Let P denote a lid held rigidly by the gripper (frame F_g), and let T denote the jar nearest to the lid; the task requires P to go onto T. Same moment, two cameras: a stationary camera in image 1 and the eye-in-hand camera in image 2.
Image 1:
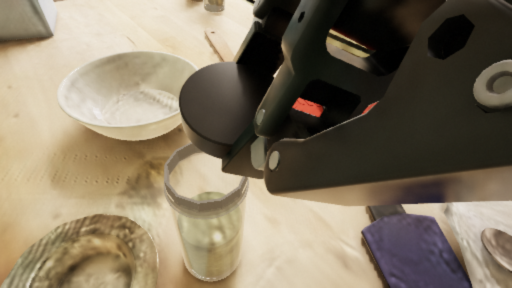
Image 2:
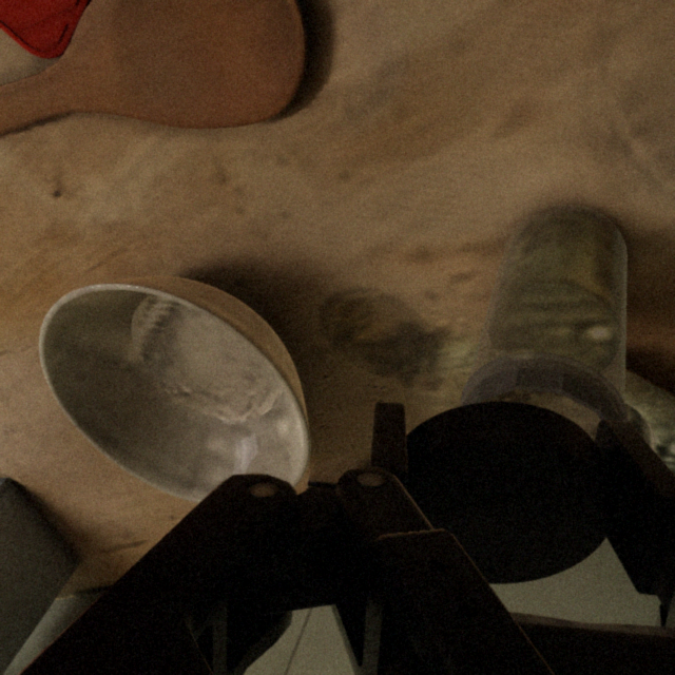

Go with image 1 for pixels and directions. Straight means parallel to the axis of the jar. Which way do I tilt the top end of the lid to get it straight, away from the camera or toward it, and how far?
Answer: Away from the camera, 13 degrees

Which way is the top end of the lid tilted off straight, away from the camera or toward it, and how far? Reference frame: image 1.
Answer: Toward the camera, 13 degrees

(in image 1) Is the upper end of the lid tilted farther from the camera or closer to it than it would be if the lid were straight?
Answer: closer

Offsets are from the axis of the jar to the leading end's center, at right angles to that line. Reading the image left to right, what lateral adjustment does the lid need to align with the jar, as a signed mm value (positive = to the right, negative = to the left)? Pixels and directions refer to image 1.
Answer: -15 mm

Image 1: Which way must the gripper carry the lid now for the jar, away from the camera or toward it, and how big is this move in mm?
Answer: Toward the camera, 10 mm.
